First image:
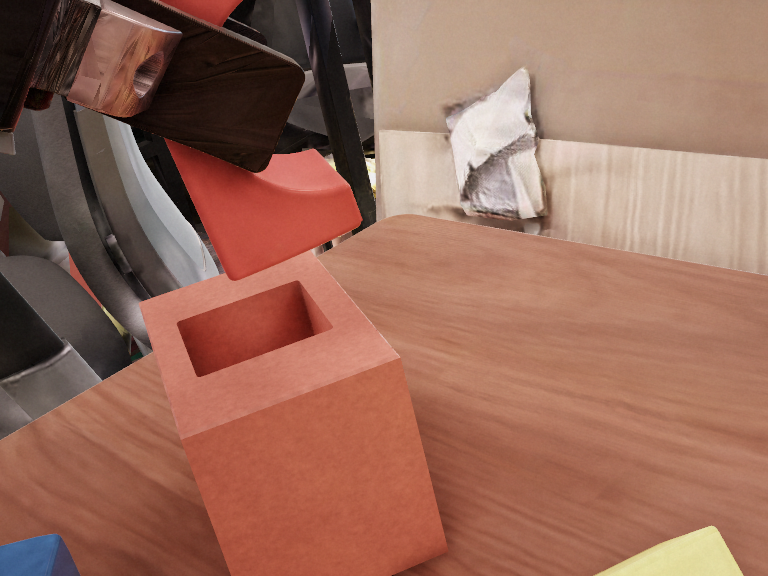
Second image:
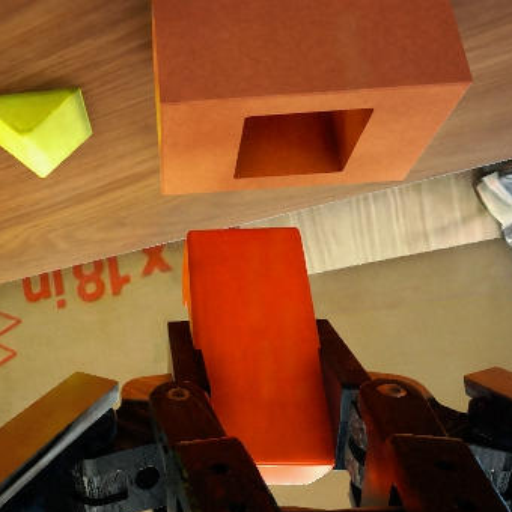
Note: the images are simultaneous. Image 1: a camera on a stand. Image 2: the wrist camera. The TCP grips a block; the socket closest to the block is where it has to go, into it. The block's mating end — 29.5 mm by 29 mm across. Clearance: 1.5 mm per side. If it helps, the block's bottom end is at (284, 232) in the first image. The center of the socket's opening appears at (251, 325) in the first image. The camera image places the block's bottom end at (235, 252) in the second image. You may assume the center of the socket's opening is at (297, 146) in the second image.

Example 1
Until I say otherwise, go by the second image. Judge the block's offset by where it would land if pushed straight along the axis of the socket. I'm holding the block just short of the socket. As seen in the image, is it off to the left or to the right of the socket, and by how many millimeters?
To the left, 20 mm
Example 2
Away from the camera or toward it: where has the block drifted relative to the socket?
Away from it
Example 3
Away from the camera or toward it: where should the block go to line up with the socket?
Toward it
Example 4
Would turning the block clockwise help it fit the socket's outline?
No.
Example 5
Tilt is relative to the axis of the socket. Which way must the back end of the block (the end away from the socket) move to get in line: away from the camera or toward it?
Away from the camera
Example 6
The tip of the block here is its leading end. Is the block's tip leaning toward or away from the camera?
It's leaning away from the camera.
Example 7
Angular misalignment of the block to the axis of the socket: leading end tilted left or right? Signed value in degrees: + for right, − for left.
-0.6
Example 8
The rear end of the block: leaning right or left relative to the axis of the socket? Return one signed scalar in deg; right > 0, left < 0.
0.6
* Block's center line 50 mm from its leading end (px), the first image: (189, 2)
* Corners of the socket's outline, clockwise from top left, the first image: (175, 322), (298, 279), (334, 328), (197, 378)
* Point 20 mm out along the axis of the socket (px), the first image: (227, 248)
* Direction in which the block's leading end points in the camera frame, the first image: [0.31, 0.84, 0.45]
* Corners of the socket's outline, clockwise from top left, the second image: (245, 116), (375, 107), (342, 172), (232, 178)
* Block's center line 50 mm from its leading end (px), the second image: (256, 433)
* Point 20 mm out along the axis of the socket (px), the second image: (307, 211)
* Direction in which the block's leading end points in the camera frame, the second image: [-0.01, -0.89, 0.46]
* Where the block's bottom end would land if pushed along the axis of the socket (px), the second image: (227, 170)
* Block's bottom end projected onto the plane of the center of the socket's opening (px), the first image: (315, 340)
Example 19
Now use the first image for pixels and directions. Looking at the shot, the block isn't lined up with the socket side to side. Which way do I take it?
Left
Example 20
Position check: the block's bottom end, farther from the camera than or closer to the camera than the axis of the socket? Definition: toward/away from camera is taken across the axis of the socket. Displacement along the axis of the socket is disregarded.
Closer
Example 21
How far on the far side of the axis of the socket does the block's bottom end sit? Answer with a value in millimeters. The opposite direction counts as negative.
-17
